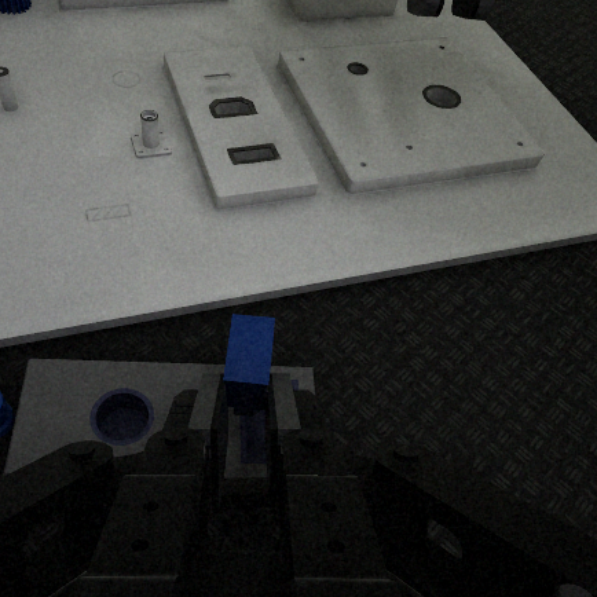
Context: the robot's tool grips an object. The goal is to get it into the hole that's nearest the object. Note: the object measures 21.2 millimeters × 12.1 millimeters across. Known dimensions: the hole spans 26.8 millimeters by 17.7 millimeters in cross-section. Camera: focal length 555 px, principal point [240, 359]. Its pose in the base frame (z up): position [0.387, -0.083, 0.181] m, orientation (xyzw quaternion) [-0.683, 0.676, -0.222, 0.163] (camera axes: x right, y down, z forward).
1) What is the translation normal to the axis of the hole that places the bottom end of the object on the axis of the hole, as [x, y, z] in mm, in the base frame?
[-0.1, -9.4, 0.0]
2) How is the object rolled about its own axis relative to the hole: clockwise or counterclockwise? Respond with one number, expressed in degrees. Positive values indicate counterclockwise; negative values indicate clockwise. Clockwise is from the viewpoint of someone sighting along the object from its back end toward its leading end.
-7
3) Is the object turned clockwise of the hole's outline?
Yes.
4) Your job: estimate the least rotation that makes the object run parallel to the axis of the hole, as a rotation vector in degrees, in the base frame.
[5, 3, 0]
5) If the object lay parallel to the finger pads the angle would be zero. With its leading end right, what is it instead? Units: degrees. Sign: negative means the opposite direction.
-1
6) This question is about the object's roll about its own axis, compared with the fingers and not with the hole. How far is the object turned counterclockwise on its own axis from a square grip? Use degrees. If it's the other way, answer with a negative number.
-6
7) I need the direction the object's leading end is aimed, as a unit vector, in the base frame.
[0.05, -0.09, -0.99]
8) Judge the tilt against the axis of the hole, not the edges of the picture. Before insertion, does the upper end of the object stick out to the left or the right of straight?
left
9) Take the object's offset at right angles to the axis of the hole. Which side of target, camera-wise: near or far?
Near.
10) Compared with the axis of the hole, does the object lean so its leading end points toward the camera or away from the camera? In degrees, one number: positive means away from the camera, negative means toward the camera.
4
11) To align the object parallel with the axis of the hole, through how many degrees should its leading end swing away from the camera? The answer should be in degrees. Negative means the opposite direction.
-4
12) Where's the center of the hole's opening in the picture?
[270, 419]
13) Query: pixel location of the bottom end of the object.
[249, 391]
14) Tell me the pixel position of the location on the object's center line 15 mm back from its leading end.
[249, 369]
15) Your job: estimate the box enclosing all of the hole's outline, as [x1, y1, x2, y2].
[244, 384, 298, 456]
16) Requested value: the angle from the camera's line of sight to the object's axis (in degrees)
25
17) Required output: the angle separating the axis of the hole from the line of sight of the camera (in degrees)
27
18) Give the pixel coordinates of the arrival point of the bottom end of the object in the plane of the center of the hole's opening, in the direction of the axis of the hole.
[243, 418]
